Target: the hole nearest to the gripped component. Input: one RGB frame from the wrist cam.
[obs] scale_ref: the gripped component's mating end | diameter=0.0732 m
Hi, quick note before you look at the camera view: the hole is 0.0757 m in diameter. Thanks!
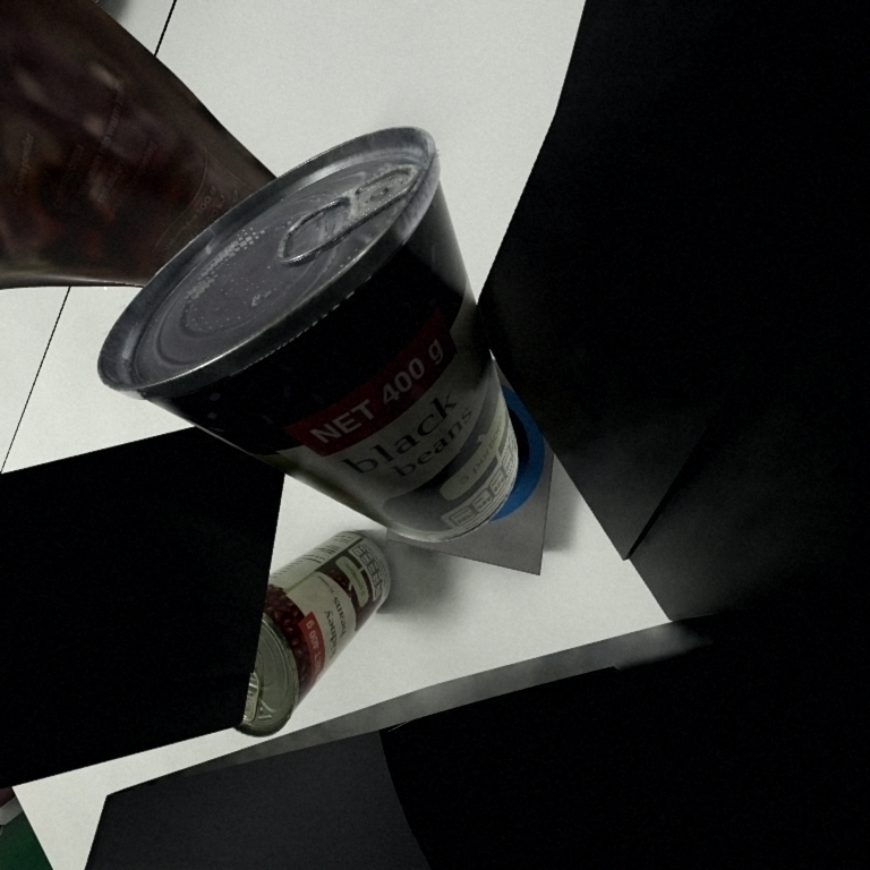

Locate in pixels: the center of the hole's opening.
(467, 451)
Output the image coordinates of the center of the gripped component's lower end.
(440, 463)
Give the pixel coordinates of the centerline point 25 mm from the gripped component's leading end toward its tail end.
(419, 438)
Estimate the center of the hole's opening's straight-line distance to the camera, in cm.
19.7 cm
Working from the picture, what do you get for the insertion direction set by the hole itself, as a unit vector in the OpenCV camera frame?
[0.32, -0.06, 0.95]
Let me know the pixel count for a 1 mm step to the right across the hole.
1.5
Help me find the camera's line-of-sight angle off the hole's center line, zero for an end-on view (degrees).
14.1
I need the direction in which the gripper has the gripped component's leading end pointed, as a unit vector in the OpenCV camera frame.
[0.35, 0.49, 0.79]
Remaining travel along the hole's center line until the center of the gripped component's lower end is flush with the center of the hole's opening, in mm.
Hard to tell when looking along the axis: probably 47 to 68 mm. A side view would settle it.
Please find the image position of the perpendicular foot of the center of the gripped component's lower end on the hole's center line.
(442, 464)
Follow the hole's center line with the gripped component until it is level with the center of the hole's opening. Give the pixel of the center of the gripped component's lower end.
(465, 451)
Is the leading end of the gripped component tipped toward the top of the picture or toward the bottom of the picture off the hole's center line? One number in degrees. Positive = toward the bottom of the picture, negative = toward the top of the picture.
33.2
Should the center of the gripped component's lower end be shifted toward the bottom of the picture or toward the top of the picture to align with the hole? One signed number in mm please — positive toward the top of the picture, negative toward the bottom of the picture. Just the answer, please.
-0.1
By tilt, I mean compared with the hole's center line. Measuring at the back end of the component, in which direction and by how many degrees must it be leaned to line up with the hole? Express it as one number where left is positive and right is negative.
-5.5°
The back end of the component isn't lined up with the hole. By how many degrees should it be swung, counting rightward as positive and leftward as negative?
+5.5°
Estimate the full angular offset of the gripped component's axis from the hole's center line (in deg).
33.8
